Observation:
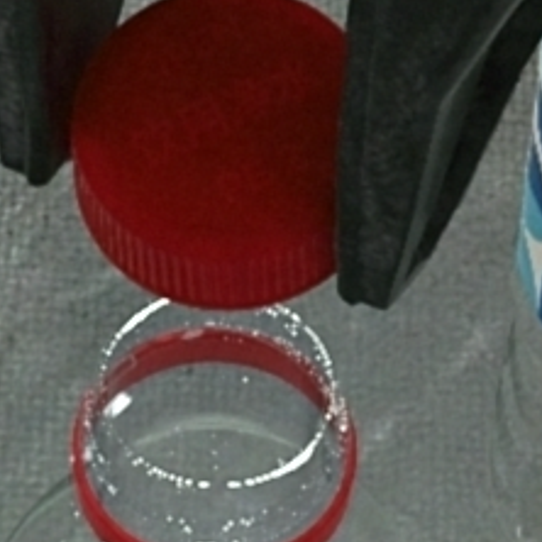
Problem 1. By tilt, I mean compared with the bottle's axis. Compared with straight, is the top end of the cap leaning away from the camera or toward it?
Toward
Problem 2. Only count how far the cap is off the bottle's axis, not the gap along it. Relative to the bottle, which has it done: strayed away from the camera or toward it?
away
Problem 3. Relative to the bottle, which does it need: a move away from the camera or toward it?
toward
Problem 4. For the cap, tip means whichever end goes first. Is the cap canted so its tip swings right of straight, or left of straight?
Right
